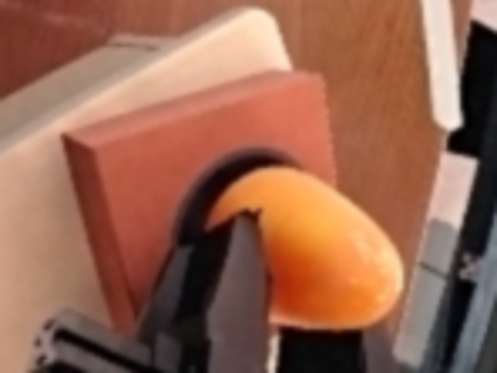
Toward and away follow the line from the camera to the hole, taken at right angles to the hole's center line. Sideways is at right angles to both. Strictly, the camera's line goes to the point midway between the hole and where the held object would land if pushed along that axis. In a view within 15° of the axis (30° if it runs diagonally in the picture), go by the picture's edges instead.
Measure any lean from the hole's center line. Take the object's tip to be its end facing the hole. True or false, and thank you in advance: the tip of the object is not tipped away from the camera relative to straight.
False
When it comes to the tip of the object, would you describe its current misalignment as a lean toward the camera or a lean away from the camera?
Away
